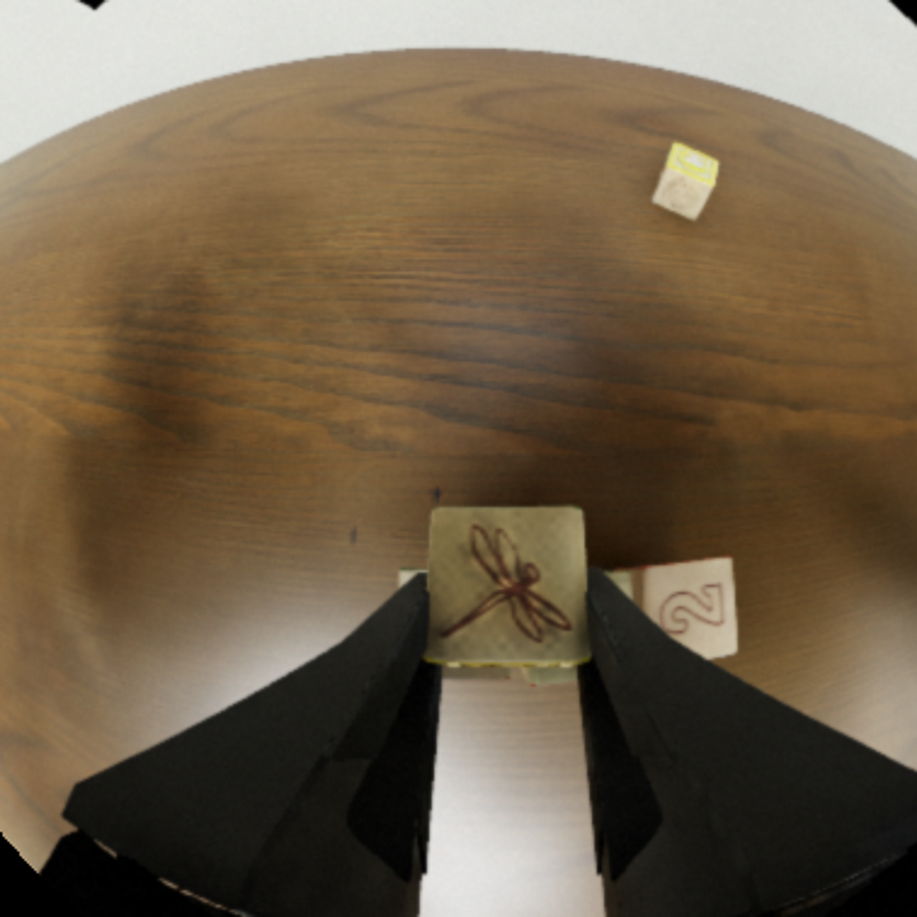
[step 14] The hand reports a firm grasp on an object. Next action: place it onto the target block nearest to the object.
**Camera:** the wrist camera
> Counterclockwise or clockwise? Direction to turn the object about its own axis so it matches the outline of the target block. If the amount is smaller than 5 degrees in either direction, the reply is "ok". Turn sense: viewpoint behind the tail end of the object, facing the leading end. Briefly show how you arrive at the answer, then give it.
Across its leading end, its midline runs from (450, 606) to (571, 605)
Matched to the target block, that would run from (449, 606) to (571, 604)
So it's rolled about 1° clockwise
Answer: ok
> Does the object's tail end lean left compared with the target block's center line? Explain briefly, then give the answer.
Leading end at (510, 606)
20 mm back along its center line: (507, 591)
If it were straight, that would be at (517, 613)
The difference has a component of 9.3 px left
At about 5.01 px/mm, that's 9.3 / 5.01 = 1.9 mm
Its tail end leans asin(1.9 / 20) = 5° that way, so its leading end points right
Answer: yes
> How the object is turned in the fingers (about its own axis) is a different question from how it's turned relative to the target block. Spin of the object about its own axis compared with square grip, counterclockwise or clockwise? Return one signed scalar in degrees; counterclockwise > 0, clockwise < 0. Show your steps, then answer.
Across its leading end, its midline runs from (450, 606) to (571, 605)
Square in the fingers, that would run from (449, 606) to (571, 604)
So it's rolled about 1° clockwise
Answer: -1
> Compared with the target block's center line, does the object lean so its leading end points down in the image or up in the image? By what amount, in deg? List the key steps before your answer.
Leading end at (510, 606)
20 mm back along its center line: (507, 591)
If it were straight, that would be at (517, 613)
The difference has a component of 21.4 px up in the image
At about 4.86 px/mm, that's 21.4 / 4.86 = 4.4 mm
Its tail end leans asin(4.4 / 20) = 13° that way, so its leading end points down in the image
Answer: 13 degrees down
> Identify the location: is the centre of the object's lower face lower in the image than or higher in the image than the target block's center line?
higher
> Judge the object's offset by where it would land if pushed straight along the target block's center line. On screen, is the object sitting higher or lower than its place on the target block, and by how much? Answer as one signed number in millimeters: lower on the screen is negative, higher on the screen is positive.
+6.0 mm
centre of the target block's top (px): (453, 625)
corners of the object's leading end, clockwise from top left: (452, 548), (568, 547), (573, 665), (448, 666)
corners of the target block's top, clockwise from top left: (399, 567), (509, 569), (510, 680), (399, 678)
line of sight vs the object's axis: 9 degrees
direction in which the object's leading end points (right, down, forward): [0.01, 0.56, 0.83]
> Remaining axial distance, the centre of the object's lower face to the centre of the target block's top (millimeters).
Can't tell exactly when looking along the axis: roughly 0 to 13 mm. A side view would settle it.
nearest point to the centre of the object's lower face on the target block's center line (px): (451, 629)
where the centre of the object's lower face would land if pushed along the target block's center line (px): (508, 604)
